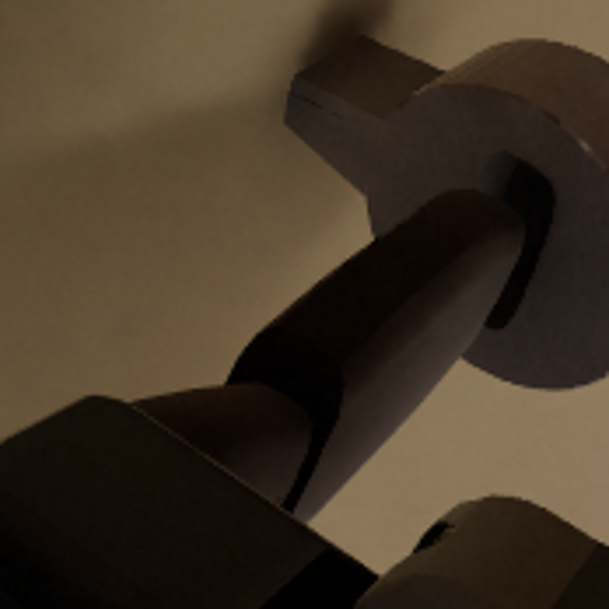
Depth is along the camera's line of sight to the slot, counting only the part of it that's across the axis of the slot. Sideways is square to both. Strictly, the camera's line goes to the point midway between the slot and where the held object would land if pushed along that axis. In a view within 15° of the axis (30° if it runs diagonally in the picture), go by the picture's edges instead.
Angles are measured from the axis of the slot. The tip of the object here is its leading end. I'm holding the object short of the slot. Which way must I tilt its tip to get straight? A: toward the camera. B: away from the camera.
A
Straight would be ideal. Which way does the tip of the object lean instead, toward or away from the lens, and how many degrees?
Away from the lens, 23°
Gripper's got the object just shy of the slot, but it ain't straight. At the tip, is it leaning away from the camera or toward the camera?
Away
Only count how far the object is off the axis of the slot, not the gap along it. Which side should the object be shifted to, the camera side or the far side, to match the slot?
The camera side, 1.9 mm.
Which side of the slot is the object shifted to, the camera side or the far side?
The far side, 1.9 mm.
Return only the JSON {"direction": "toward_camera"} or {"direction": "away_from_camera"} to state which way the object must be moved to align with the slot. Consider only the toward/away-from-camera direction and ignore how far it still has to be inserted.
{"direction": "toward_camera"}
